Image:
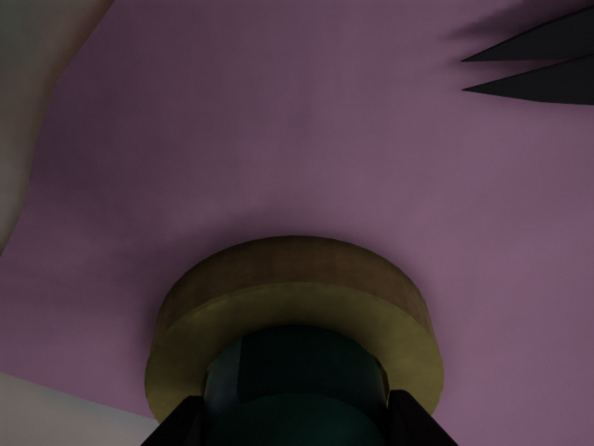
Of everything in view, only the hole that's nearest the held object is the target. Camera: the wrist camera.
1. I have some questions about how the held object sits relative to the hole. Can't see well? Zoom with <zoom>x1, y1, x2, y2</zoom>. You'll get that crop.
<zoom>90, 96, 440, 446</zoom>
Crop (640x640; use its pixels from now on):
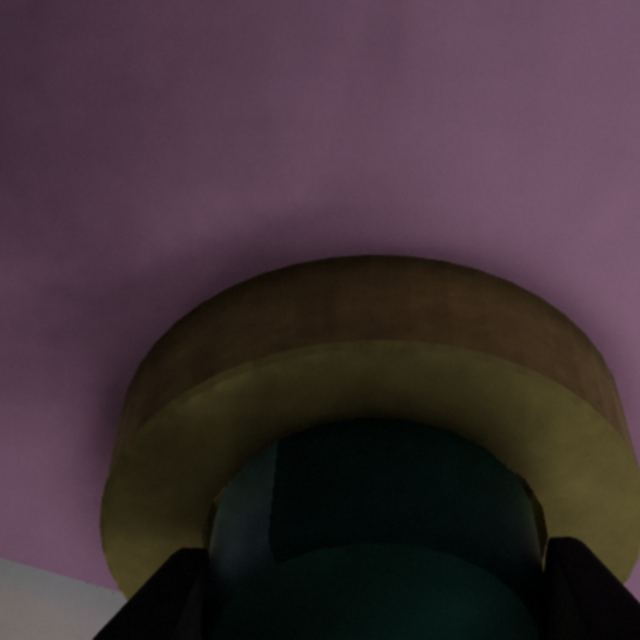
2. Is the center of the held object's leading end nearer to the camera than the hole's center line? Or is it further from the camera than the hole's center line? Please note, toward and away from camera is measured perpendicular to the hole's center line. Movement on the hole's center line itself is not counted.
Nearer
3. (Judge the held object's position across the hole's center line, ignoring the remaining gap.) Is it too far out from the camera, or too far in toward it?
Too far in toward the camera, 4.1 mm.
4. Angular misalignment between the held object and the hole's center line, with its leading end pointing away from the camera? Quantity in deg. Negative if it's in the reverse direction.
5
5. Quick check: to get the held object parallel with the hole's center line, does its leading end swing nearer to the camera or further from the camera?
Nearer
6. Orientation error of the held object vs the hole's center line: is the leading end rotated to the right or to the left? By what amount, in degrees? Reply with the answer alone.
Right, 1 degree
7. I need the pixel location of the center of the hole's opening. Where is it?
(375, 547)
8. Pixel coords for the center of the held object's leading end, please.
(375, 541)
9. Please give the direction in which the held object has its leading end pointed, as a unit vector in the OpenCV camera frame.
[-0.01, -0.52, 0.85]
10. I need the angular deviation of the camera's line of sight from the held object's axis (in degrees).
46 degrees
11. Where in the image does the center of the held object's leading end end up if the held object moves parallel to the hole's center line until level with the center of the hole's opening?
(374, 523)
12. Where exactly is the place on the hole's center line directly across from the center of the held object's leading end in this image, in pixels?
(375, 566)
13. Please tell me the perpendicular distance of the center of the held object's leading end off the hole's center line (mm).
4.1 mm
